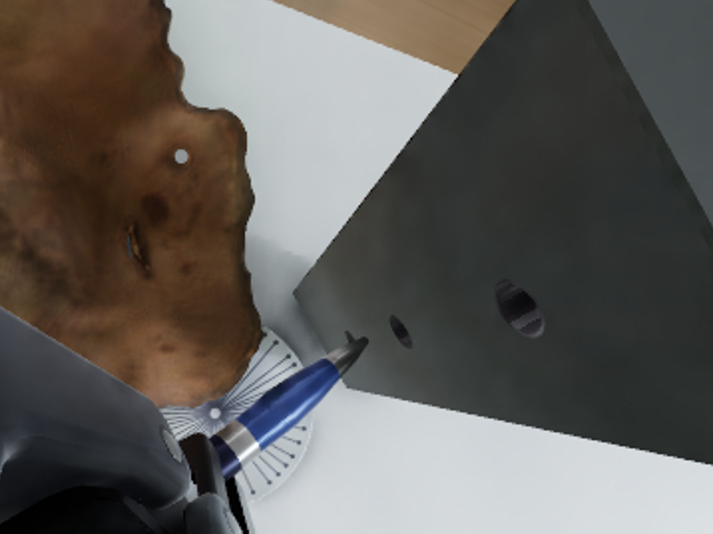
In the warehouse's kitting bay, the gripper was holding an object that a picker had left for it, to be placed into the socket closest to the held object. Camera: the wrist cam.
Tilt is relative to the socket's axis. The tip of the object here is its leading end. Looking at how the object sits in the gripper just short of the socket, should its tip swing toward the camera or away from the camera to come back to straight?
Its tip should swing 20° toward the camera.

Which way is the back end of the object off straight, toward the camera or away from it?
Toward the camera, by 20°.

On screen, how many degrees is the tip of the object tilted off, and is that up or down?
8°, up

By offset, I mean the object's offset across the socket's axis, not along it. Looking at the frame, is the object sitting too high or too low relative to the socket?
Too high

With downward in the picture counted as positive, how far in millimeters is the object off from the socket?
-3 mm
